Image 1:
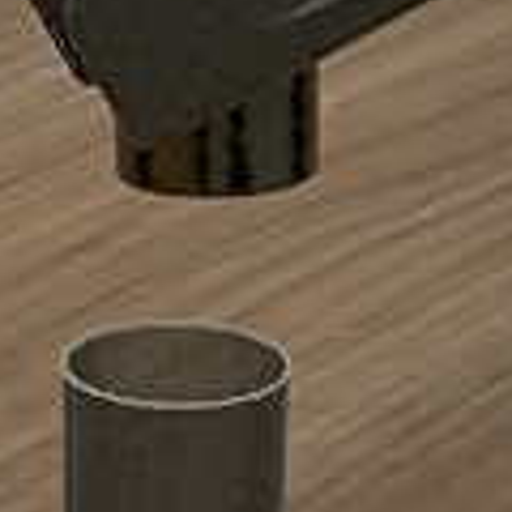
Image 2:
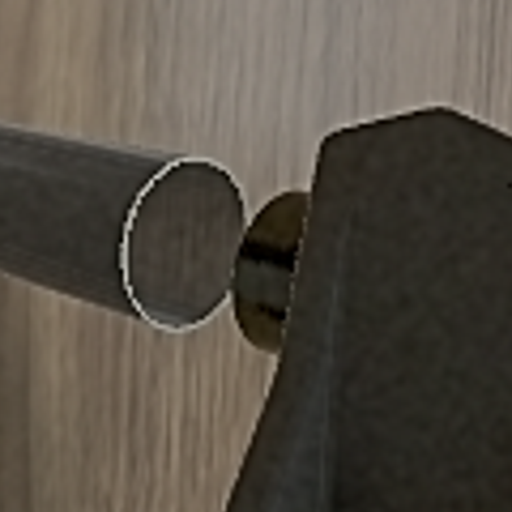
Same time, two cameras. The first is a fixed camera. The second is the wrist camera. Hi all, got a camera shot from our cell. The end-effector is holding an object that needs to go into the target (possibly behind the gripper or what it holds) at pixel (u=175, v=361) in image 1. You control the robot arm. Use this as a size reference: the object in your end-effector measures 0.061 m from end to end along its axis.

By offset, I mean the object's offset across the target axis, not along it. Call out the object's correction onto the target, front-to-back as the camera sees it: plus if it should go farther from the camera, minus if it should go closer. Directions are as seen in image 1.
+3.0 mm
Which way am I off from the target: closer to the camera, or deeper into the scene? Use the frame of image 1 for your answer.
Closer to the camera.
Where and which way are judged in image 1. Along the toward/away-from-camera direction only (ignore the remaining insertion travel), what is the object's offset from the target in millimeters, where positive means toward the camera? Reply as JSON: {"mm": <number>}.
{"mm": 3.0}
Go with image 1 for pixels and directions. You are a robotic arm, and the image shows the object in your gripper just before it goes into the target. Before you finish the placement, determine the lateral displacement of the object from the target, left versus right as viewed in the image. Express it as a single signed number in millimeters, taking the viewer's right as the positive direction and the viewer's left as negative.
+2.9 mm
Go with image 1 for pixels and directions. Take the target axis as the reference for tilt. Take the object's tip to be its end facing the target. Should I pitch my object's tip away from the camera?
Yes.
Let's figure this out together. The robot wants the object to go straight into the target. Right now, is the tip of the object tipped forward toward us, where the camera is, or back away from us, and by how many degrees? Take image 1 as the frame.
Forward toward us, 3 degrees.
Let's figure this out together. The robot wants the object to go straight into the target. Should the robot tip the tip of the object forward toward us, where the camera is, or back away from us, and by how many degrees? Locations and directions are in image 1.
Back away from us, 3 degrees.
